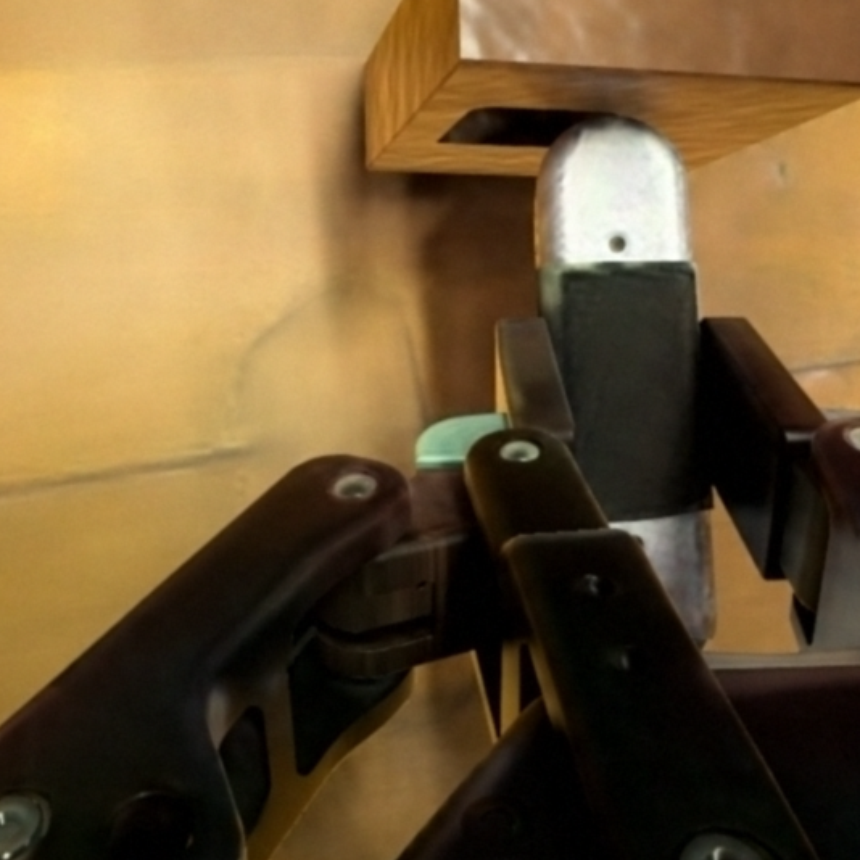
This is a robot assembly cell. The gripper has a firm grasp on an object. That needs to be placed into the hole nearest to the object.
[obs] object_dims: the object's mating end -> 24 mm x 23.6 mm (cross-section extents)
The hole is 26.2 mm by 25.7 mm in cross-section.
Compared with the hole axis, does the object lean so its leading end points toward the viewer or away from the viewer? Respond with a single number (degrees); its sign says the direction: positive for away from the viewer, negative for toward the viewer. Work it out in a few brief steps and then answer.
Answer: If it were straight, the object would be seen about 77° from end-on
It's seen about 72° from end-on
Its rear end leans 77 - 72 = 5° toward the viewer, so its leading end points away from the viewer
=> 5

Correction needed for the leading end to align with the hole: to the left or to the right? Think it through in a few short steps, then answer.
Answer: Leading end at [603, 134], hole at [526, 128]
Gap along the axis ≈ 2.1 mm
Pushed straight in, it lands at [602, 122]
Its miss has a component of 77.1 px to the right
Scale that way ≈ 5.98 px/mm
Offset = 77.1 / 5.98 = 12.9 mm
=> left

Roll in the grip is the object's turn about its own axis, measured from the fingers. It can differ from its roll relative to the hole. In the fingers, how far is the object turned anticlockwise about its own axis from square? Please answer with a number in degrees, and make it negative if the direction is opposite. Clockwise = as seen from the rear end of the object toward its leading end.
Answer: 5

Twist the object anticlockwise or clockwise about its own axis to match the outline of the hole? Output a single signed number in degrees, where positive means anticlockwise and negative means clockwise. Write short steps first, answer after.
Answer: Across its leading end, its midline runs from [568, 135] to [638, 132]
Matched to the hole, that would run from [570, 132] to [635, 136]
So it's rolled about 18° anticlockwise
=> -18

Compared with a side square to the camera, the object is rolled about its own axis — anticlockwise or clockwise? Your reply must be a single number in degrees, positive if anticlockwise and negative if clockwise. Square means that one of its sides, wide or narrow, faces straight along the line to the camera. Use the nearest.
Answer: -6
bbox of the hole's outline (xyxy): [434, 105, 627, 148]
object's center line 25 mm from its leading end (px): [611, 281]
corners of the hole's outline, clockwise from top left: [434, 143], [474, 105], [627, 112], [569, 148]
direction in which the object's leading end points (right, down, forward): [-0.03, -0.98, 0.18]
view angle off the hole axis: 76 degrees
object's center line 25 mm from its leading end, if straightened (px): [608, 283]
